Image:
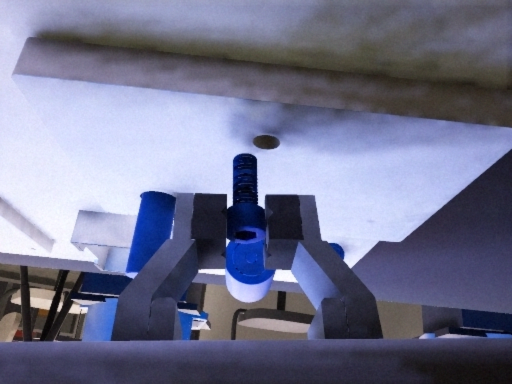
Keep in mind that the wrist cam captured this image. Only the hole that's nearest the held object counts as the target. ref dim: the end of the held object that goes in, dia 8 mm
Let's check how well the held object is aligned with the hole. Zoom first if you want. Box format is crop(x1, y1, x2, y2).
crop(180, 120, 320, 260)
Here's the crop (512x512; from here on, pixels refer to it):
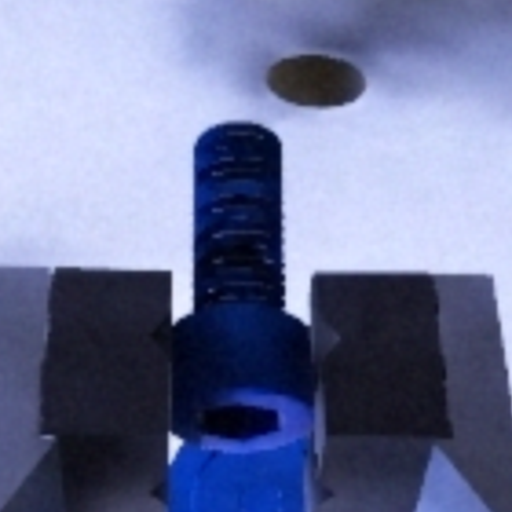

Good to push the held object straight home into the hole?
Not yet. Tilt the held object's back end 6° to the left and 7° further from the camera, pivoting on its leading end. Shift the held object 6.5 mm to the right and 3.9 mm nearer to the camera. Then guide it straight in.
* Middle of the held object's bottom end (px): (237, 143)
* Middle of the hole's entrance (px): (316, 83)
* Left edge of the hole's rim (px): (266, 78)
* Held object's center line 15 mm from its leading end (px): (238, 286)
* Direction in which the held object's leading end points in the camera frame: [-0.02, -0.86, 0.52]
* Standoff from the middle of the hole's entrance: 4.9 mm
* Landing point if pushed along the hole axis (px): (242, 97)
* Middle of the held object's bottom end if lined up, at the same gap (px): (311, 130)
